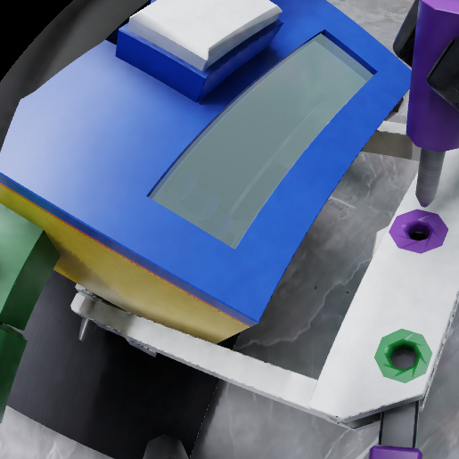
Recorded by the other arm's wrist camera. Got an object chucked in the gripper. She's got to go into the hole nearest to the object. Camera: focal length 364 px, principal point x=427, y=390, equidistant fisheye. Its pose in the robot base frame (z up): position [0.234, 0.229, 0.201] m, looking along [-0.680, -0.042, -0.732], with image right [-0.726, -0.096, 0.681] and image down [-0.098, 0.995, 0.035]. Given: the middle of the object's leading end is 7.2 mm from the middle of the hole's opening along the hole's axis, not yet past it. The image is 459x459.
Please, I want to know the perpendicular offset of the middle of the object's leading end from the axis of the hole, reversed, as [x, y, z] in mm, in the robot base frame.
[1.5, 4.3, -0.1]

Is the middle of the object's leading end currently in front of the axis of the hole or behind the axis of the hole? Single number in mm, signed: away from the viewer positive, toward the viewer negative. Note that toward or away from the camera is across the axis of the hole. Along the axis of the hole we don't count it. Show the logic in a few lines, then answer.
Leading end at x=424, y=204, hole at x=418, y=230
Gap along the axis ≈ 7.2 mm
Pushed straight in, it lands at x=423, y=220
Its miss has a component of 10.2 px away from the viewer
Scale that way ≈ 2.39 px/mm
Offset = 10.2 / 2.39 = 4.3 mm
So: 4.3

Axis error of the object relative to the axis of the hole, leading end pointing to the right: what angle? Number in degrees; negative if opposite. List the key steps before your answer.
Leading end at x=424, y=204
50 mm back along its center line: x=450, y=58
If it were straight, that would be at x=428, y=48
The difference has a component of 20.9 px to the right
At about 5.19 px/mm, that's 20.9 / 5.19 = 4.0 mm
Its back end leans asin(4.0 / 50) = 5° that way, so its leading end points to the left
So: -5

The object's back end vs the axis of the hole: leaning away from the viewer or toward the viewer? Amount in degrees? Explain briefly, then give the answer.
Leading end at x=424, y=204
50 mm back along its center line: x=450, y=58
If it were straight, that would be at x=428, y=48
The difference has a component of 7.5 px toward the viewer
At about 1.7 px/mm, that's 7.5 / 1.7 = 4.4 mm
Its back end leans asin(4.4 / 50) = 5° that way, so its leading end points away from the viewer
So: 5 deg toward

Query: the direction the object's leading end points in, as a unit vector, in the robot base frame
[-0.61, 0.13, -0.78]
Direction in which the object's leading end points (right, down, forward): [-0.10, 0.16, 0.98]
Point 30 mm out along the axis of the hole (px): x=419, y=154
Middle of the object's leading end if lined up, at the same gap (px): x=418, y=214
